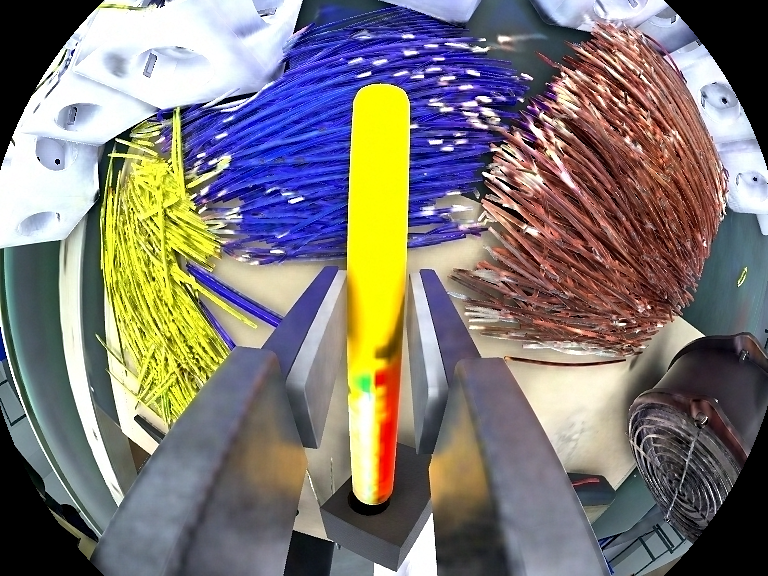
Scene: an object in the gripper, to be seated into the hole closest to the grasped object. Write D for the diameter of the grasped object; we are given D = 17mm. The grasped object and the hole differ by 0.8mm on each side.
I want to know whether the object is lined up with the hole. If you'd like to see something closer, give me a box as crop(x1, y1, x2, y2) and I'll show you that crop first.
crop(280, 370, 450, 540)
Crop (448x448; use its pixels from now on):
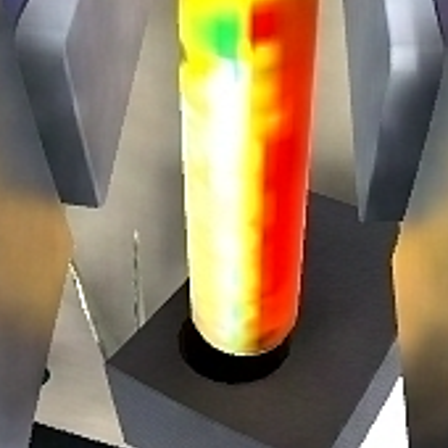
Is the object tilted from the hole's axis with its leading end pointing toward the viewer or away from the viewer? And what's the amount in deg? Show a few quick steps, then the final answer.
If it were straight, the object would be seen about 36° from end-on
It's seen about 38° from end-on
Its back end leans 38 - 36 = 2° away from the viewer, so its leading end points toward the viewer
=> toward, 2°
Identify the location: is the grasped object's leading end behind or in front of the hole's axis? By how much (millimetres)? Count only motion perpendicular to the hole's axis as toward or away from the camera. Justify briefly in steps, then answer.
Leading end at [244, 320], hole at [234, 340]
Gap along the axis ≈ 2.9 mm
Pushed straight in, it lands at [244, 330]
Its miss has a component of 9.6 px away from the viewer
Scale that way ≈ 4.5 px/mm
Offset = 9.6 / 4.5 = 2.1 mm
=> behind, 2.1 mm
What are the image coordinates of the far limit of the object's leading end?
[243, 286]
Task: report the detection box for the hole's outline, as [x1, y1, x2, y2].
[178, 299, 290, 383]
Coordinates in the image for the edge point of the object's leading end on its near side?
[245, 358]
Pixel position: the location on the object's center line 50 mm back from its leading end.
[247, 85]
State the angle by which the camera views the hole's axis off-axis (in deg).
35°
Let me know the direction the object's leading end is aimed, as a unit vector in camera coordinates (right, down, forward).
[-0.03, 0.98, 0.18]
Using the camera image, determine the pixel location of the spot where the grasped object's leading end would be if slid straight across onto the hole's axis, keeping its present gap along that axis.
[234, 330]
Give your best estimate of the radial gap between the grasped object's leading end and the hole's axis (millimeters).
2.7 mm
